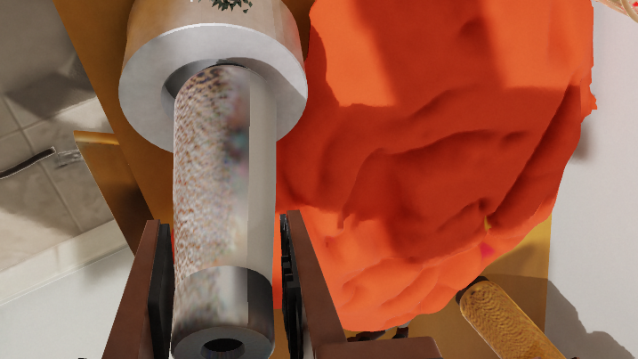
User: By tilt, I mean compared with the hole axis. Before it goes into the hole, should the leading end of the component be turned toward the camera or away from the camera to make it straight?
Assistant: toward

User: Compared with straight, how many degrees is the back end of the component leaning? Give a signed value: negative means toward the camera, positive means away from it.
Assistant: -2°

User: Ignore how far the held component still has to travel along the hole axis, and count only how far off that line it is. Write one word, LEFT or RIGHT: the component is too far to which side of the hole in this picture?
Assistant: RIGHT

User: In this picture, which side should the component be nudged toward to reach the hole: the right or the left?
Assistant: It should be nudged toward the left.

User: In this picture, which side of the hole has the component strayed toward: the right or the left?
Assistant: It has strayed toward the right.

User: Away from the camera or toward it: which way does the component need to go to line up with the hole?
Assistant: away

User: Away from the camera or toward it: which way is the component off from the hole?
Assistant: toward

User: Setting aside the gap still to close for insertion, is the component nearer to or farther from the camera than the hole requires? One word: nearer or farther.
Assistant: nearer
